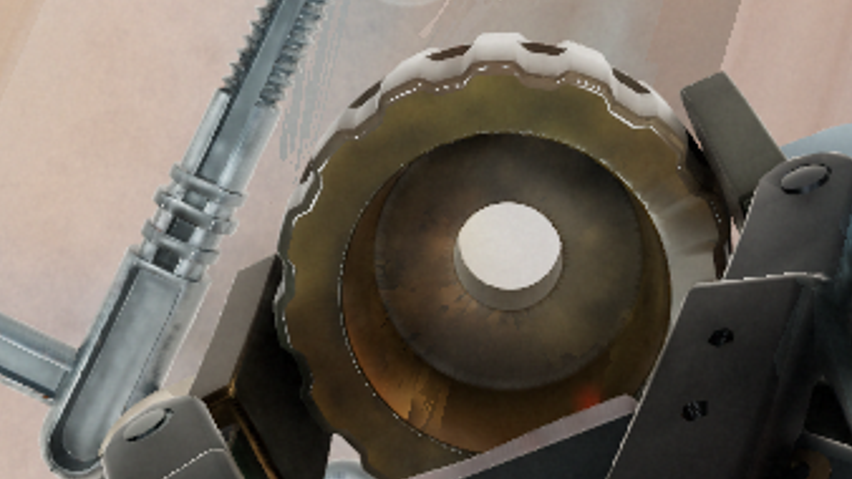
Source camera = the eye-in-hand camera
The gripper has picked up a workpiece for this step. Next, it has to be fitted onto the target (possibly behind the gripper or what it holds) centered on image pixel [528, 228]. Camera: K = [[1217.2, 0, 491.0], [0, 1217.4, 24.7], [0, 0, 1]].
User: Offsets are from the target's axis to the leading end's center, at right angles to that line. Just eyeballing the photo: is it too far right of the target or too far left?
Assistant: It's too far left.
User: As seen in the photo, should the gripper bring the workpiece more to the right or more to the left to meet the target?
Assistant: It should bring it more to the right.
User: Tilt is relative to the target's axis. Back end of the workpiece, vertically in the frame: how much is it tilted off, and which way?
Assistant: 5°, down
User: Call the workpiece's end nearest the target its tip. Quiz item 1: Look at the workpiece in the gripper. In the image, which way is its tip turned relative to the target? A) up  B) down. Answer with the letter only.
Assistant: A
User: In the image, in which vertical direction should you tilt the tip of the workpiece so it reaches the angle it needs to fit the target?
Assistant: Down
